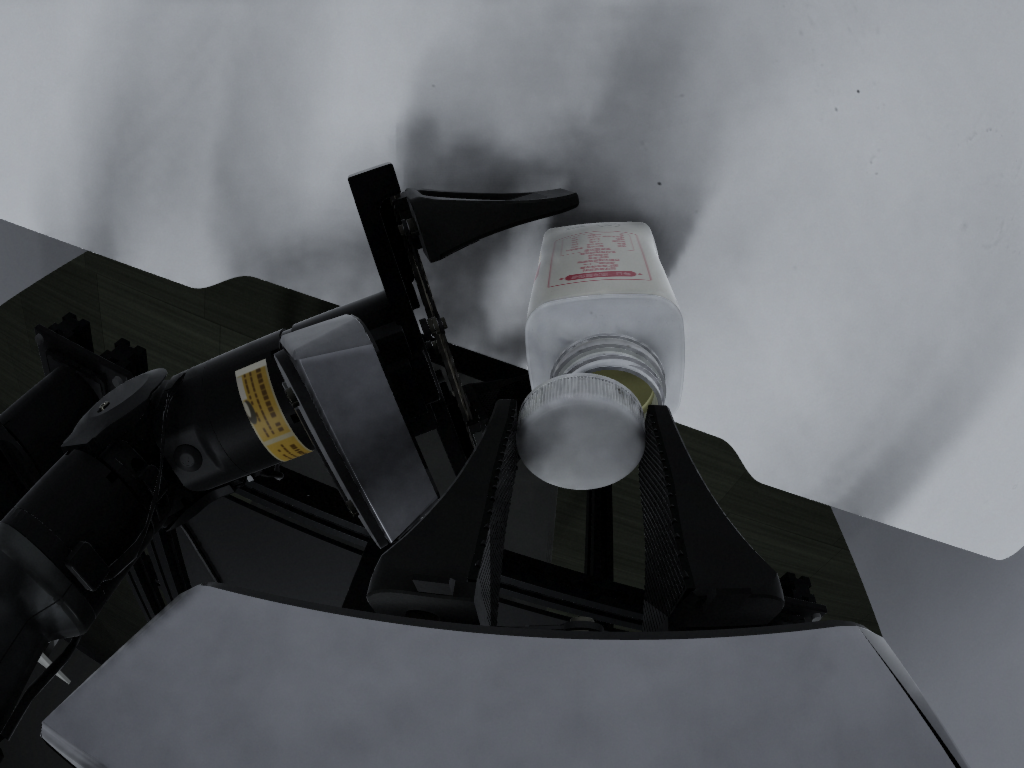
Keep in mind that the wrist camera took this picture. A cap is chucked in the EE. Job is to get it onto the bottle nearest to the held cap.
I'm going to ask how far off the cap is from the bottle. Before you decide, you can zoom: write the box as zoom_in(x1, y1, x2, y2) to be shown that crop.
zoom_in(420, 260, 680, 520)
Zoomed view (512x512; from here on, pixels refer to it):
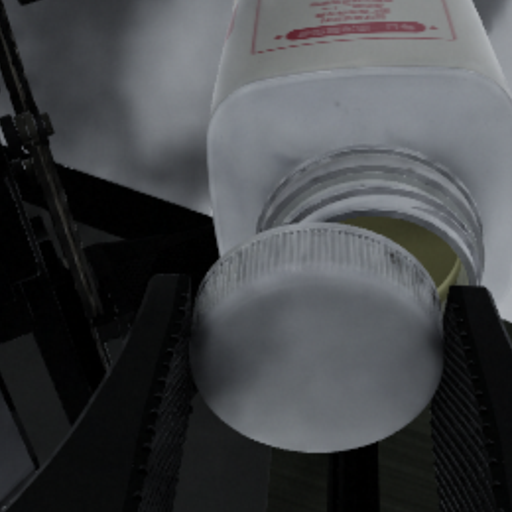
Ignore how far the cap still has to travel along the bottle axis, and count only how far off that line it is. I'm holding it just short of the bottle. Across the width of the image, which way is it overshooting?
To the left.
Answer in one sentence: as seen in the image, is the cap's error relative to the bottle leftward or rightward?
Its error is leftward.
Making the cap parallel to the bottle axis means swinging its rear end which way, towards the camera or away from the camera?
towards
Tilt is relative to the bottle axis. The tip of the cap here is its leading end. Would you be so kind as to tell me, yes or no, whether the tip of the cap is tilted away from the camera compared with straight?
No
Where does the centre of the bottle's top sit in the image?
[372, 301]
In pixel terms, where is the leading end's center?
[317, 322]
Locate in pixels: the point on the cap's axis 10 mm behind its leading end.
[317, 365]
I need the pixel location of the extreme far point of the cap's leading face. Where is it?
[319, 408]
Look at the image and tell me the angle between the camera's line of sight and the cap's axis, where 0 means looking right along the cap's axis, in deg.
41°
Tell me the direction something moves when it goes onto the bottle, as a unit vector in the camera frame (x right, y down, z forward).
[0.12, -0.55, 0.83]
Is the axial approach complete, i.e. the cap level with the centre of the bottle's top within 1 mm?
no
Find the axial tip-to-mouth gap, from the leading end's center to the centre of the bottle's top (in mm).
5.5 mm
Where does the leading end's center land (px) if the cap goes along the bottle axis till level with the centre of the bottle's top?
[318, 301]
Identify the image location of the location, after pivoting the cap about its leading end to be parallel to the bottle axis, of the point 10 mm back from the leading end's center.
[316, 362]
